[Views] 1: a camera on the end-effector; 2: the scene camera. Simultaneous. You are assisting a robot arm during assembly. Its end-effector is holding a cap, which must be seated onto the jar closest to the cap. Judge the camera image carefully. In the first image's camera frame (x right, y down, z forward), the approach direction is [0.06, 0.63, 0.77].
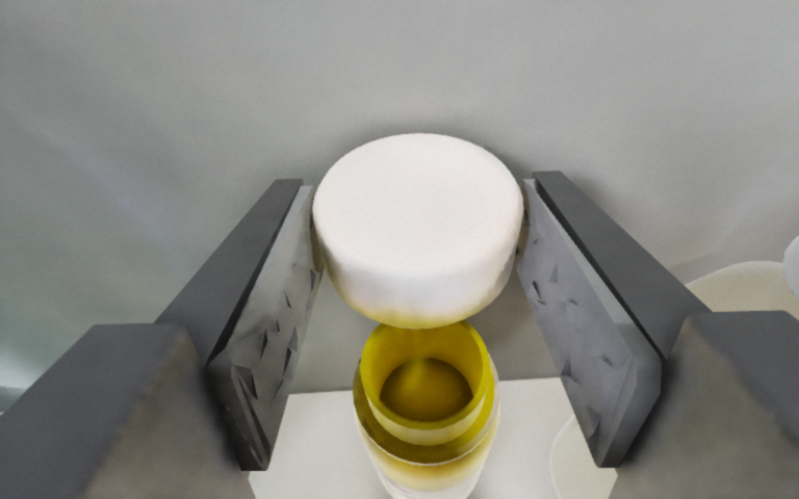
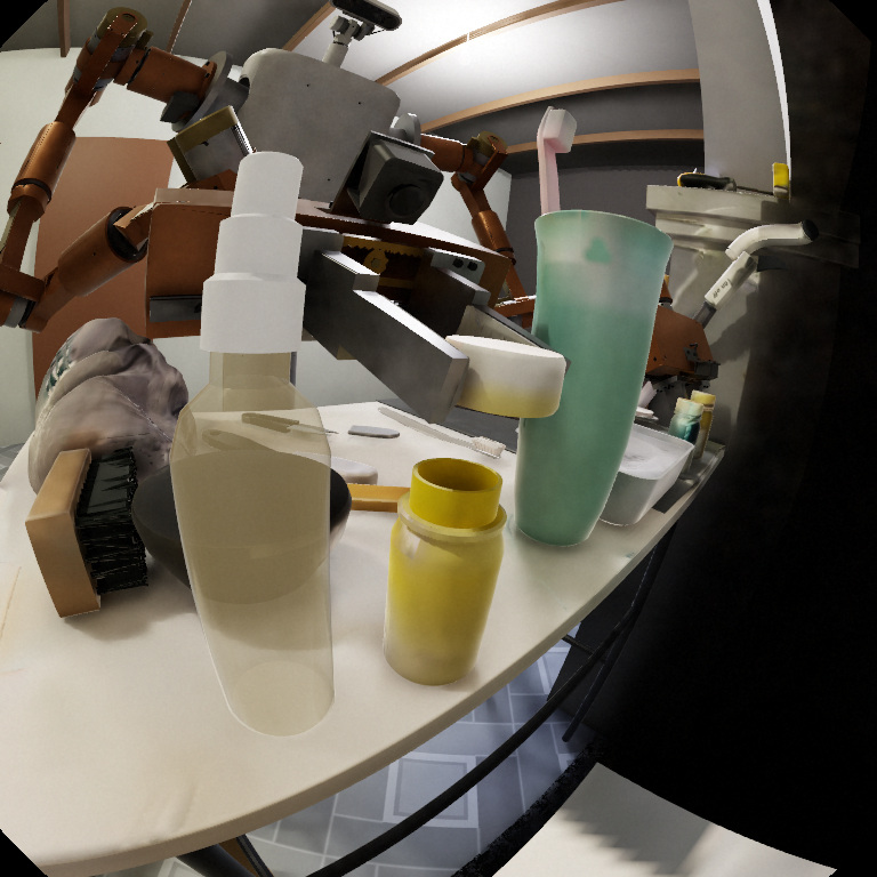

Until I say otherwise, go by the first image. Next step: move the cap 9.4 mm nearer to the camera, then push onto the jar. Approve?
No. Tilt the cap's rear end 2° nearer to the camera, pivoting on its leading end. Then make that move, and slide it straight on.
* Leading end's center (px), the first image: (417, 252)
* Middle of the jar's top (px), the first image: (424, 362)
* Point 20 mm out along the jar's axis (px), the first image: (422, 311)
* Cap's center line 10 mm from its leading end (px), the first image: (417, 209)
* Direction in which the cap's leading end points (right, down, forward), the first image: [0.04, 0.66, 0.75]
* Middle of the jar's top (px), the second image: (457, 473)
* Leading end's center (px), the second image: (496, 399)
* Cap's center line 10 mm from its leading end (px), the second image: (502, 360)
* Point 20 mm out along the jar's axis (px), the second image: (467, 405)
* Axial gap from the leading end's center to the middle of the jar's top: 23.7 mm
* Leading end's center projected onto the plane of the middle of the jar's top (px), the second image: (482, 485)
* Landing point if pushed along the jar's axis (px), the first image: (421, 321)
